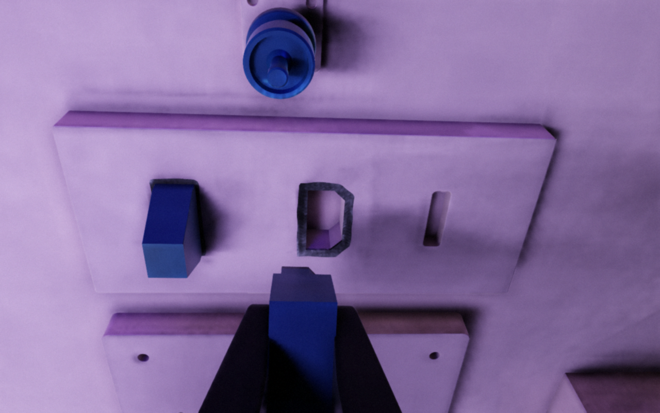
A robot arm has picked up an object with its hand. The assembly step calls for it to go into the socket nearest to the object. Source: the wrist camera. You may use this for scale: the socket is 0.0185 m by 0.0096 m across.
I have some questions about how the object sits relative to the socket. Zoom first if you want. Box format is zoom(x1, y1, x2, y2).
zoom(140, 103, 450, 413)
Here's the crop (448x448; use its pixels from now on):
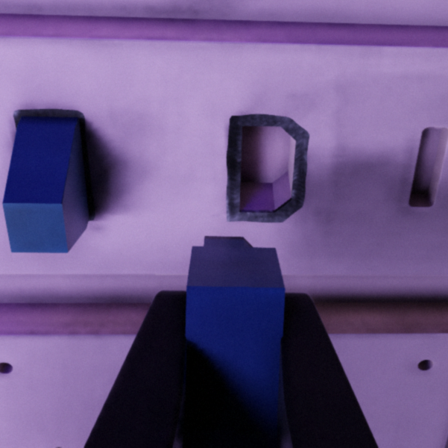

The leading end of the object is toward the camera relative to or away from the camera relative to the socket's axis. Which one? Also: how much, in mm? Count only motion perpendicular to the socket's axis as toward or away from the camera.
away, 5 mm

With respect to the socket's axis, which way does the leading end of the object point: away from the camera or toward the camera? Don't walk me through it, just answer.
away
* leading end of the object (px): [230, 291]
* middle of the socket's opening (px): [267, 171]
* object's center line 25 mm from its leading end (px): [233, 368]
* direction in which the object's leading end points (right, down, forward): [-0.07, -0.17, 0.98]
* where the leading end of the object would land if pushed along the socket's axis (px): [230, 197]
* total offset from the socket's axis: 9 mm
